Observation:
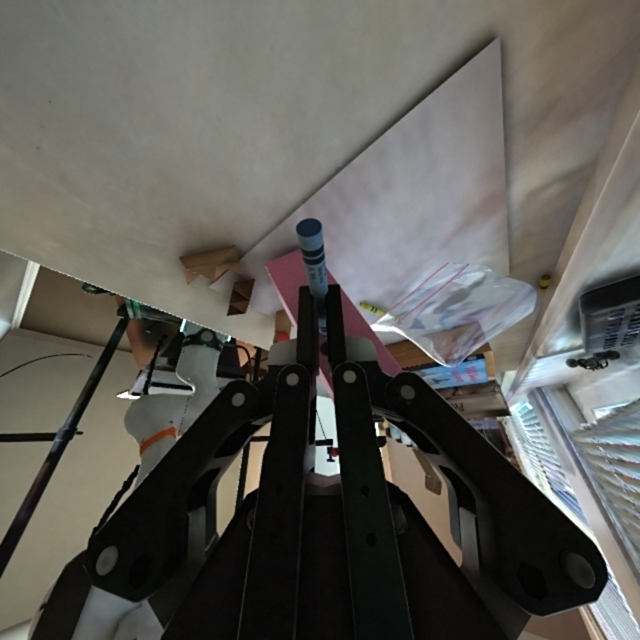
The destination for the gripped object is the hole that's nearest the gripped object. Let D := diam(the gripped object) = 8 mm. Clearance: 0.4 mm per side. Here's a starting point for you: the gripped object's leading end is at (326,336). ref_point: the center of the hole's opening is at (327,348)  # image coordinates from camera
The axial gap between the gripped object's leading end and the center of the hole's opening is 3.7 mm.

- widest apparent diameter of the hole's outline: 13 px
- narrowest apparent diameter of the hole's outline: 12 px
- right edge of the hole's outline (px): (334,347)
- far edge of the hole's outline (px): (327,342)
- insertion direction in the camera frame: [0.08, 0.49, 0.87]
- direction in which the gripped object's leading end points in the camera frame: [0.09, 0.44, 0.89]
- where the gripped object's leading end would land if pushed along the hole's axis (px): (327,339)

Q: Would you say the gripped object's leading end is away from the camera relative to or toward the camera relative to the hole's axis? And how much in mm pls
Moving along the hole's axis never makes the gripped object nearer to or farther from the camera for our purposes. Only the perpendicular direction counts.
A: away, 7.2 mm

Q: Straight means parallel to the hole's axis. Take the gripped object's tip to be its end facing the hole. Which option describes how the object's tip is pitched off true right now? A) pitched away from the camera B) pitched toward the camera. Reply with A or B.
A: A
